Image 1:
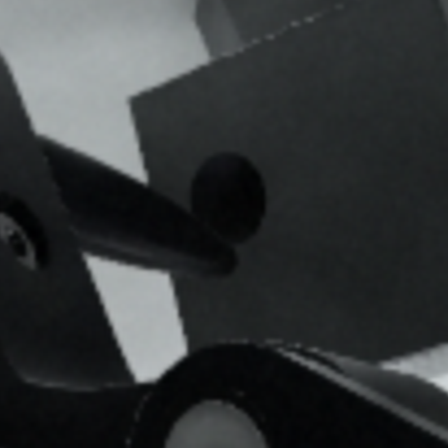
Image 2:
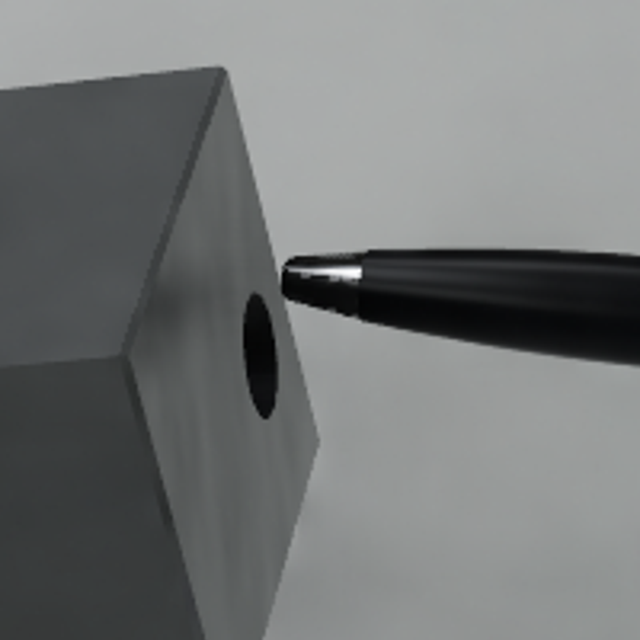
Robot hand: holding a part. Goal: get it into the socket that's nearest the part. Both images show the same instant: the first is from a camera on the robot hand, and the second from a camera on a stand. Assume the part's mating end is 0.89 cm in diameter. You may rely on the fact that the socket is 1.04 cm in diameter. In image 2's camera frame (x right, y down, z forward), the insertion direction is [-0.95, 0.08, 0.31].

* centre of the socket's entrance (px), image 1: (227, 198)
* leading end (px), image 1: (226, 261)
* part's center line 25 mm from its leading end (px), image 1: (101, 210)
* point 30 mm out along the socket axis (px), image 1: (68, 185)
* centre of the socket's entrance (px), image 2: (260, 355)
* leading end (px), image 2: (283, 278)
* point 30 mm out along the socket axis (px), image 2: (623, 322)
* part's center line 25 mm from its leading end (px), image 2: (589, 307)
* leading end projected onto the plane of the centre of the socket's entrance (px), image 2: (242, 281)
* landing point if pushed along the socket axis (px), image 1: (242, 261)

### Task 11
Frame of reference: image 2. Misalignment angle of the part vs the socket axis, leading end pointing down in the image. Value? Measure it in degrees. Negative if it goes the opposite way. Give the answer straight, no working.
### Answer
-11

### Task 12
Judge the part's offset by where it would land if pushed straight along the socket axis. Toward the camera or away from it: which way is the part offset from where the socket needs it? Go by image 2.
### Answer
Toward

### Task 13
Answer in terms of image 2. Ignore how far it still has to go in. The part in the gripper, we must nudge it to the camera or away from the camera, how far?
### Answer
Away from the camera, 3.5 mm.

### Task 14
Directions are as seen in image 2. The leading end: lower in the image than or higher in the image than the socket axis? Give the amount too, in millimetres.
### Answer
higher, 6.1 mm

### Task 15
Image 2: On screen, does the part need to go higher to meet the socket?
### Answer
No

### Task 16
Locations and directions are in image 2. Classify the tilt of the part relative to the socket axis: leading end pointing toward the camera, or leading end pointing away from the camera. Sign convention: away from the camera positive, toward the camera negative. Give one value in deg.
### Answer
0
